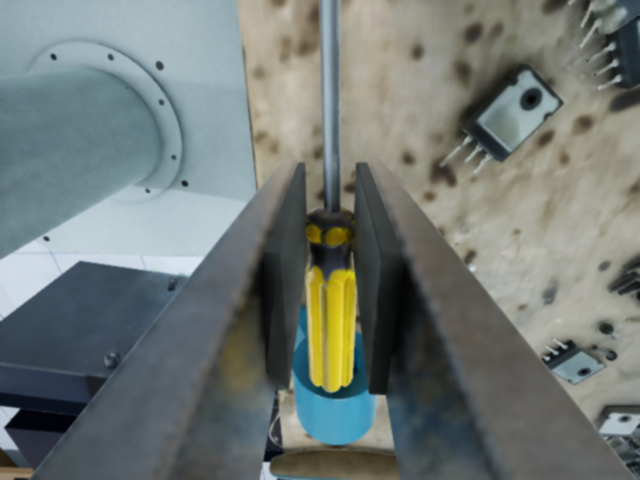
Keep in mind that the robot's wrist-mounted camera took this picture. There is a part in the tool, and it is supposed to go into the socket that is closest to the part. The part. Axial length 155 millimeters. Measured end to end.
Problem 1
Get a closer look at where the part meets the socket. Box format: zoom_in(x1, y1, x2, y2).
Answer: zoom_in(180, 170, 490, 480)
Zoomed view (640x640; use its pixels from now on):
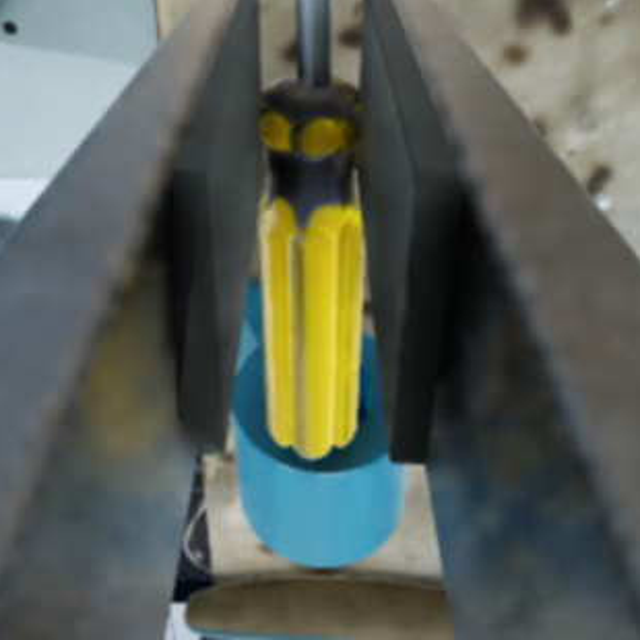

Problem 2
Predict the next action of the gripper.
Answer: Tilt the part's rear end 3 degrees closer to the camera, pivoting on its leading end. Move the part 2.1 mm right and 11.0 mm farther from the camera. Then slide it straight in.

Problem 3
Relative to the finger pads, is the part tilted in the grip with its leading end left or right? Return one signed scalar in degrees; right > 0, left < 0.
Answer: 1
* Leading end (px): [311, 424]
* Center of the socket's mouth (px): [322, 390]
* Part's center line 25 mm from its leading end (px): [311, 322]
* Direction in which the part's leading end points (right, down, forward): [0.02, 0.89, 0.46]
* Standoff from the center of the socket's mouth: 3.6 mm
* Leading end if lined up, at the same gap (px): [323, 378]
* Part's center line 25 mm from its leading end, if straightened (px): [311, 327]
